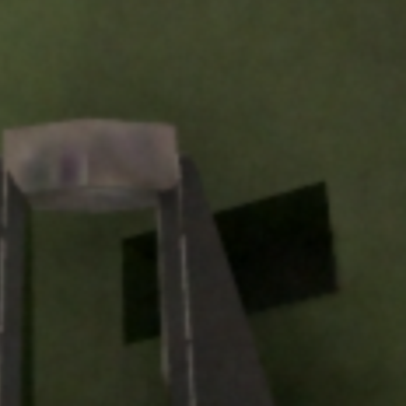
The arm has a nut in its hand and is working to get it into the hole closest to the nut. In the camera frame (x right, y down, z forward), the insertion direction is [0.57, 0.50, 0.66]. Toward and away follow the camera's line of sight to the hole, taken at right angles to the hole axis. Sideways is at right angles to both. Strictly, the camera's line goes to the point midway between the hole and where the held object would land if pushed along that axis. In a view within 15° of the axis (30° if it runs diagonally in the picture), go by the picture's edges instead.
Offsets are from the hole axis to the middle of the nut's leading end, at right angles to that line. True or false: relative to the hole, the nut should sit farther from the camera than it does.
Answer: False
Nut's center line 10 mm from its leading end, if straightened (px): (50, 114)
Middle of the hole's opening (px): (223, 264)

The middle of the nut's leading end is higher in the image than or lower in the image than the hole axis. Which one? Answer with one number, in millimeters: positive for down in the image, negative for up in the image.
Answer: -1.2

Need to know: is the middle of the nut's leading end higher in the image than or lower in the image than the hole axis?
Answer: Higher
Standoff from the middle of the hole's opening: 9.7 mm

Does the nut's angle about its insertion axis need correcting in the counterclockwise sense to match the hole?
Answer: Yes.

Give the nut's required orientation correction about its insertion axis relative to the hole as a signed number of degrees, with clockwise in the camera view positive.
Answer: -10°
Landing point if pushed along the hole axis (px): (209, 232)

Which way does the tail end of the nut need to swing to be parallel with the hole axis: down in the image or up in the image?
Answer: Up

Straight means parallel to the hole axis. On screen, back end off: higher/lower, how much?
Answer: Lower, 12°
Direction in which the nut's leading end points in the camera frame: [0.56, 0.24, 0.79]
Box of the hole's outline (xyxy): [121, 180, 338, 345]
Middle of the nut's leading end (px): (135, 177)
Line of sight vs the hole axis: 37°

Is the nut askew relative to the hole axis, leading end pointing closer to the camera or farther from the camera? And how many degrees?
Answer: Farther, 11°
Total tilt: 16°
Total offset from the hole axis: 2.8 mm
